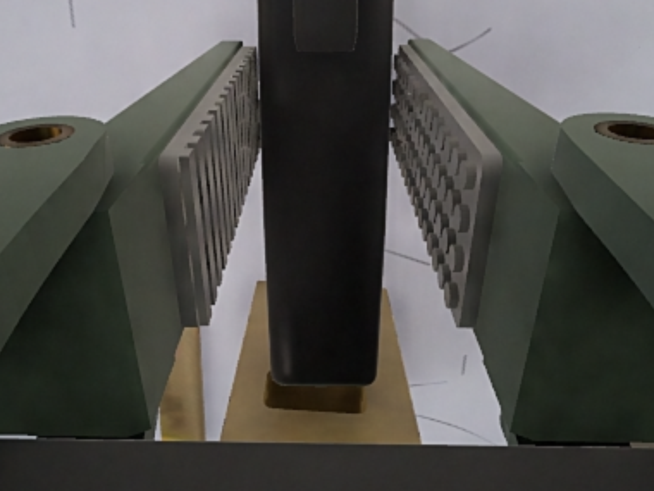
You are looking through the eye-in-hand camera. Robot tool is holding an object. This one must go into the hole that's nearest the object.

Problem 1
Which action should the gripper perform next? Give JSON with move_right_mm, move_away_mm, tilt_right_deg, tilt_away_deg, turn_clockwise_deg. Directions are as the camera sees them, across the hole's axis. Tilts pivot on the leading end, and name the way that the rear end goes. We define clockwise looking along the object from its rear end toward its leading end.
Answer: {"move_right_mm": -1.9, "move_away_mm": 1.5, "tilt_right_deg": 4, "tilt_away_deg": 5, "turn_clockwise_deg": 0}
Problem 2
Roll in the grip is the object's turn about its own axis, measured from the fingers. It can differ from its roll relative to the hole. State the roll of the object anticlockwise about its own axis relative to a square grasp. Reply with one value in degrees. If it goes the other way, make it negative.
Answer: 0
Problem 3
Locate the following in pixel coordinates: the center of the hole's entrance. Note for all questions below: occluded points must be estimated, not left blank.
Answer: [315, 390]
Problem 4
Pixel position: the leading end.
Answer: [323, 367]
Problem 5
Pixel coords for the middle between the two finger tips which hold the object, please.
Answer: [324, 98]
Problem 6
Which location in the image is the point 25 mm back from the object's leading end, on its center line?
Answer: [323, 293]
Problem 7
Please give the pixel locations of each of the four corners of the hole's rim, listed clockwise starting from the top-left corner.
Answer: [267, 368], [363, 374], [368, 414], [261, 407]
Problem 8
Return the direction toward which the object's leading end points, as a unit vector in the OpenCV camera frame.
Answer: [0.02, 0.89, 0.45]
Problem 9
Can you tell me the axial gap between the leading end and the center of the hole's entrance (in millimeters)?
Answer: 9.5
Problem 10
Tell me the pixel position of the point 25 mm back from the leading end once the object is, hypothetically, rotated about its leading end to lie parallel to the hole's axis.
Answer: [329, 289]
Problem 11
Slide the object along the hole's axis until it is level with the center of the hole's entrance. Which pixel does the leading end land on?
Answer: [321, 394]
